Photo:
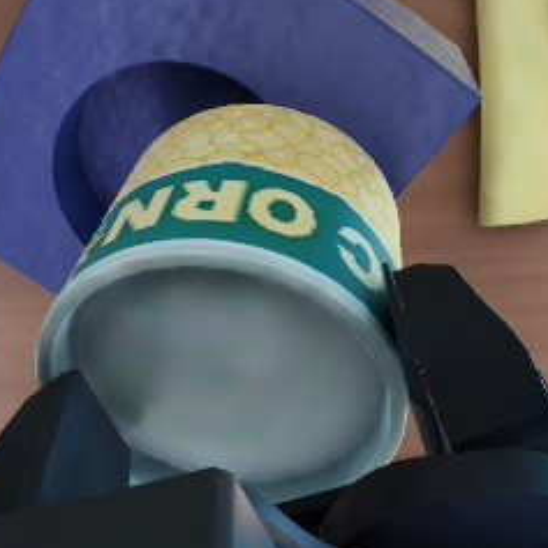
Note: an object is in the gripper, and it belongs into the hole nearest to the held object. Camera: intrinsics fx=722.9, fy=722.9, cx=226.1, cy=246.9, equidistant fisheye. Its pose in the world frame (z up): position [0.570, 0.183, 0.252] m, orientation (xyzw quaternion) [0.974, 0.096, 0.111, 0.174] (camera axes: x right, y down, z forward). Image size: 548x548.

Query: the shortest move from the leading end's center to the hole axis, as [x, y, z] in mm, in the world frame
[-22.8, -2.7, -8.0]

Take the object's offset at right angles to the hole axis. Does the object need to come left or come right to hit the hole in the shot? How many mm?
Left, 24 mm

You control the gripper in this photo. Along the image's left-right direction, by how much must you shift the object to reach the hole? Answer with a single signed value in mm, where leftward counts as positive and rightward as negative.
+24 mm

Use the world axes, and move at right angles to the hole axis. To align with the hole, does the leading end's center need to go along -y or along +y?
-y

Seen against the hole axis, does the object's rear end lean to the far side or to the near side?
far side

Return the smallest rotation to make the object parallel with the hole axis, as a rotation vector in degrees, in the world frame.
[-2, 0, -1]

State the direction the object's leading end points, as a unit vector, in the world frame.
[0.28, 0.27, -0.92]

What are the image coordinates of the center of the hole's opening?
(173, 186)

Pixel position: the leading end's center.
(259, 232)

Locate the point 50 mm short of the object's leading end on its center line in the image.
(223, 379)

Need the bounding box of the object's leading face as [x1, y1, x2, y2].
[124, 102, 399, 339]

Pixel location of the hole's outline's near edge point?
(214, 69)

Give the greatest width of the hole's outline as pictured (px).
258 px

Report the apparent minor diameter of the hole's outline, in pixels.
225 px

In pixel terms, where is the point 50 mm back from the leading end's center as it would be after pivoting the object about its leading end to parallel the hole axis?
(222, 373)

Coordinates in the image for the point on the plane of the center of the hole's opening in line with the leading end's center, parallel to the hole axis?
(267, 200)
